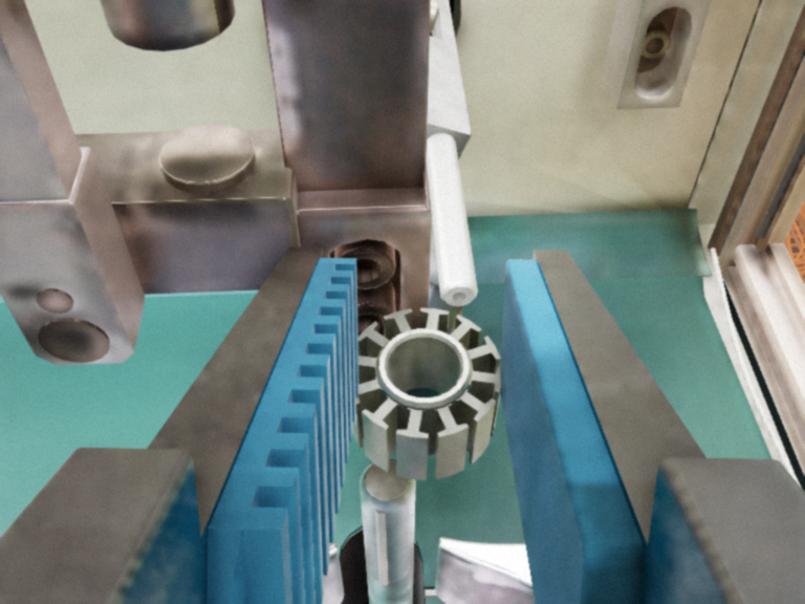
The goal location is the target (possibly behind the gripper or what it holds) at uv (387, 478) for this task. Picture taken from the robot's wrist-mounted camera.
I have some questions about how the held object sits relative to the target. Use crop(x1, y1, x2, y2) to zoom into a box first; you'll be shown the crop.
crop(300, 270, 550, 520)
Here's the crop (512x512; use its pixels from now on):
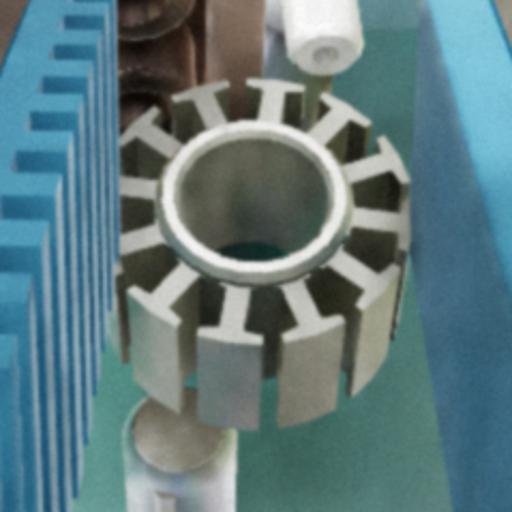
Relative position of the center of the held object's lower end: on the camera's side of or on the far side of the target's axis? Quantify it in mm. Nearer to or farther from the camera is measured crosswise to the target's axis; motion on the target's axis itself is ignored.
2.1 mm to the far side
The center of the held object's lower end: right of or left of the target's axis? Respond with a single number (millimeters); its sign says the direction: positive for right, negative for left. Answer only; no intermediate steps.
+4.4
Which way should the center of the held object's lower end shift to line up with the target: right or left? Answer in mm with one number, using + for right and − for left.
-4.4
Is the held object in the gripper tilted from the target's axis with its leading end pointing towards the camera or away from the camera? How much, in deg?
1° away
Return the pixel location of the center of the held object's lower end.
(250, 303)
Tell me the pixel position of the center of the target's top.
(179, 428)
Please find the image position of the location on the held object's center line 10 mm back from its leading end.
(253, 208)
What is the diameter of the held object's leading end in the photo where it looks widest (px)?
294
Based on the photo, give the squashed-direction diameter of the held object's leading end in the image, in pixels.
253
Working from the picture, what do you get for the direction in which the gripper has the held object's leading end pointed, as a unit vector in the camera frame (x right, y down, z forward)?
[0.00, 0.63, 0.78]
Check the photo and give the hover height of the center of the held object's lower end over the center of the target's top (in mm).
11.4
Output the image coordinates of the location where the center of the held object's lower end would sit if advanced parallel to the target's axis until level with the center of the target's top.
(247, 399)
